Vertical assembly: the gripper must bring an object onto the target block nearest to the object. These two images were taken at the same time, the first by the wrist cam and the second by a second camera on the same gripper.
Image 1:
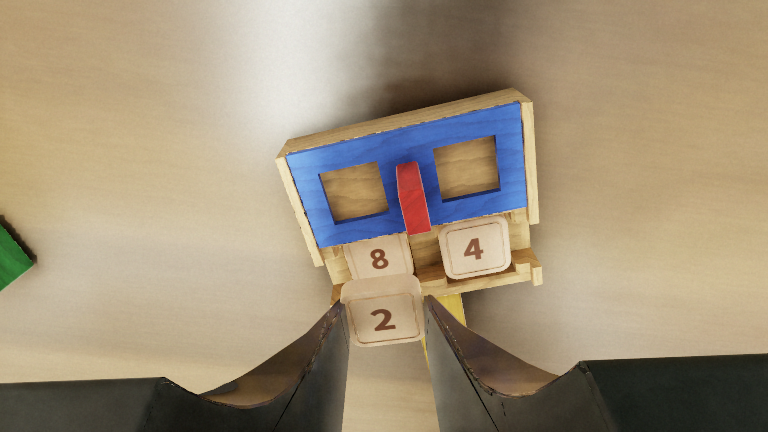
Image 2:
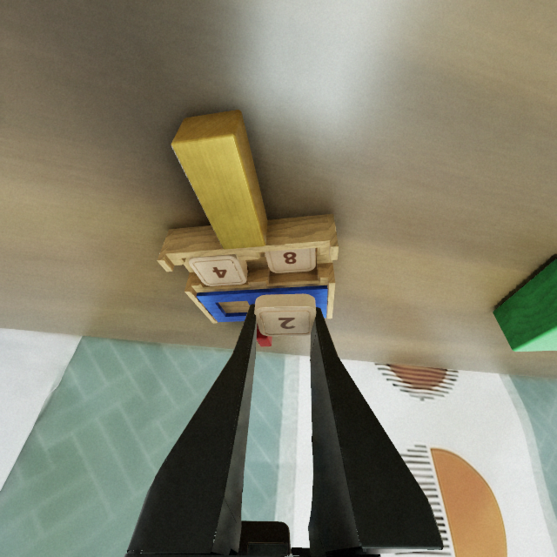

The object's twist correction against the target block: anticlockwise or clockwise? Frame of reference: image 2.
The twist correction is anticlockwise.

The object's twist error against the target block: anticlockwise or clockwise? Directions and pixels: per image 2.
The twist error is clockwise.

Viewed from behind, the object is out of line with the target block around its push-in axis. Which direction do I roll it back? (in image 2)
Counterclockwise

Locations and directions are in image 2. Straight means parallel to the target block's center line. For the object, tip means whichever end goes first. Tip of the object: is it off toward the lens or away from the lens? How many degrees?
Away from the lens, 5.3°

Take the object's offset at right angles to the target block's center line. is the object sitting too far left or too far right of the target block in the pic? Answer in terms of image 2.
too far left

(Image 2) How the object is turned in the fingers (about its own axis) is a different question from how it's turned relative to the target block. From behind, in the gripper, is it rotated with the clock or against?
against

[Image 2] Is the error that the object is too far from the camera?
Yes

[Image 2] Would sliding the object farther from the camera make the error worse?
Yes

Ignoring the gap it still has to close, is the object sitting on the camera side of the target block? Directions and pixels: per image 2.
No
